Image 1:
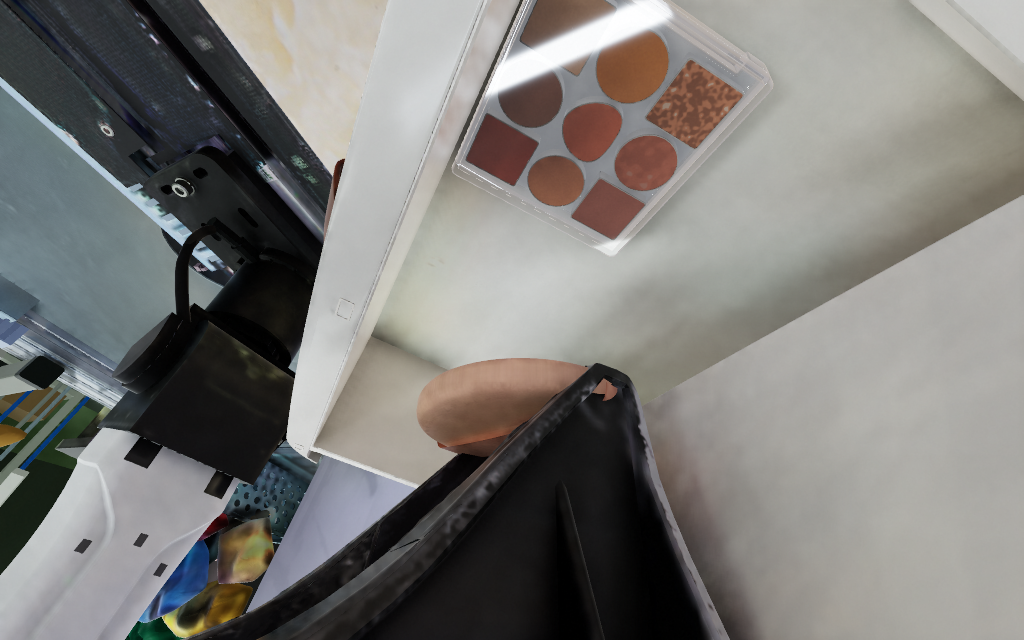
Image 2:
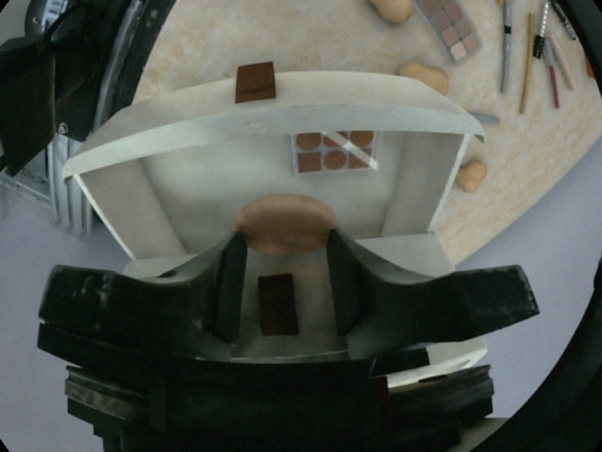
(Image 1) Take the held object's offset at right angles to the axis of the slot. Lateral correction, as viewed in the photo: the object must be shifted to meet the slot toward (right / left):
Left

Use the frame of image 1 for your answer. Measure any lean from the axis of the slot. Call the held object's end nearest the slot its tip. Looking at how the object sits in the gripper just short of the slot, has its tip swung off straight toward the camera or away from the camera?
Its tip has swung 7° toward the camera.

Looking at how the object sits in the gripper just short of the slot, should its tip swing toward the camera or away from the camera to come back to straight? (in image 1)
Its tip should swing 7° away from the camera.

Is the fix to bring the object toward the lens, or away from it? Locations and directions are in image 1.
Away from the lens, 6 mm.

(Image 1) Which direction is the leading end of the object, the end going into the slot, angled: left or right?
left
